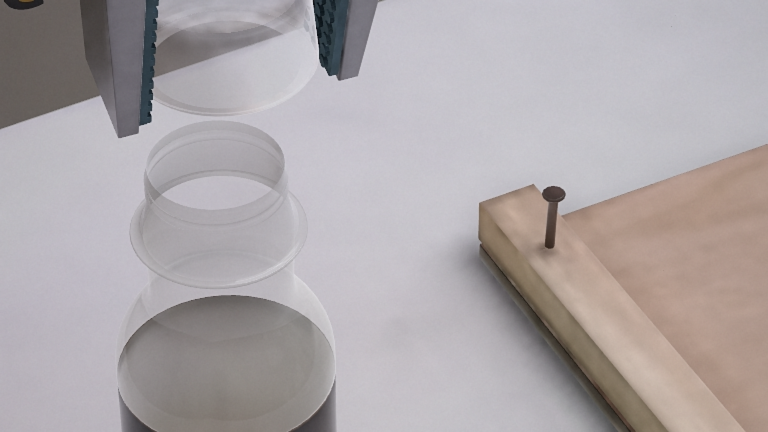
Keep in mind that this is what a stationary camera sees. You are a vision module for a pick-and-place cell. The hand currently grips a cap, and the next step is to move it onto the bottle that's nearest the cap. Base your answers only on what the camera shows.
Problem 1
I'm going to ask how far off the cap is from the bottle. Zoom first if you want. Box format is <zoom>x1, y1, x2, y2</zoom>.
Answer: <zoom>40, 0, 470, 430</zoom>
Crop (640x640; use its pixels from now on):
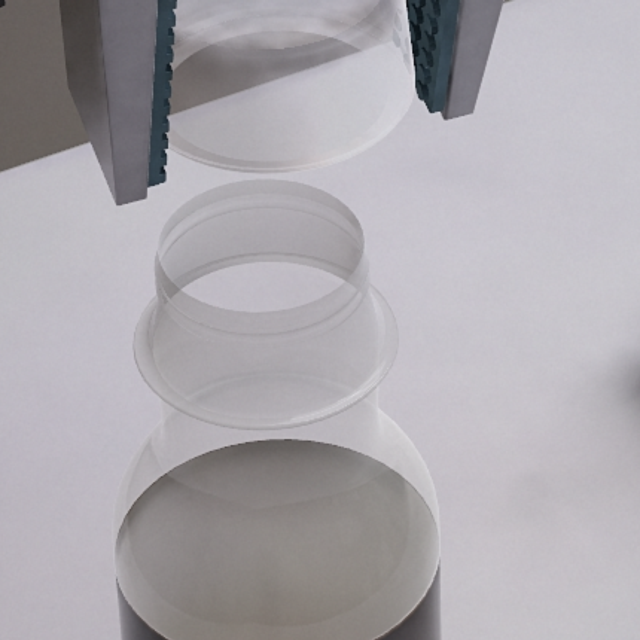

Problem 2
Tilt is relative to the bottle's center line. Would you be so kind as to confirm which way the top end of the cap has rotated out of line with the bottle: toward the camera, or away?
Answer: Away

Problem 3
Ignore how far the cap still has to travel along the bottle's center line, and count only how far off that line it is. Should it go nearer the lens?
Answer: No
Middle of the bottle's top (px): (261, 259)
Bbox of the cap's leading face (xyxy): [134, 15, 415, 178]
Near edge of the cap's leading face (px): (279, 177)
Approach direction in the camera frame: [0.00, 0.75, 0.66]
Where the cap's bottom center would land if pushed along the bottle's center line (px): (283, 273)
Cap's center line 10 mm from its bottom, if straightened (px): (272, 41)
